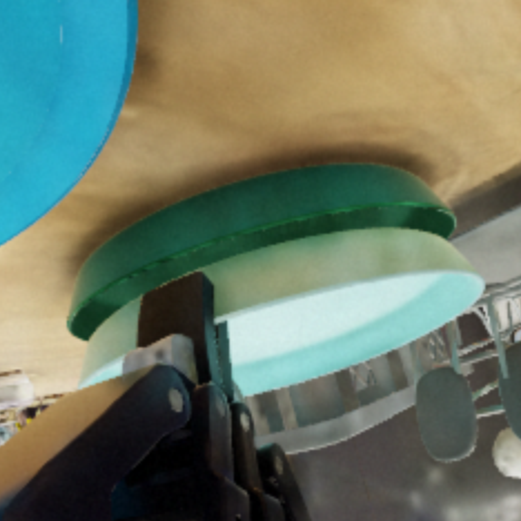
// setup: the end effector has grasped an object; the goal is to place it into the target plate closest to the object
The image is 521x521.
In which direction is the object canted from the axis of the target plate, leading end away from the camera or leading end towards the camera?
Away
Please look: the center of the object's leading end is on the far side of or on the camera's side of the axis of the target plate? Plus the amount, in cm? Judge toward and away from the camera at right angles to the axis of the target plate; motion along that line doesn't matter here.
Hard to tell from this view: probably between 1.40 cm to the camera's side and 0.80 cm to the far side. I'd look again from closer, or from another side.
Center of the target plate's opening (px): (266, 290)
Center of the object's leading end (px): (274, 314)
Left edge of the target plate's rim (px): (88, 340)
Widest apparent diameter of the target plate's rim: 394 px
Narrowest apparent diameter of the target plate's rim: 87 px
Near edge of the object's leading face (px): (254, 245)
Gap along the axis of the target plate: 1.23 cm
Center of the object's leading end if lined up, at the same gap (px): (273, 315)
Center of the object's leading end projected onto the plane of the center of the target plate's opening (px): (266, 289)
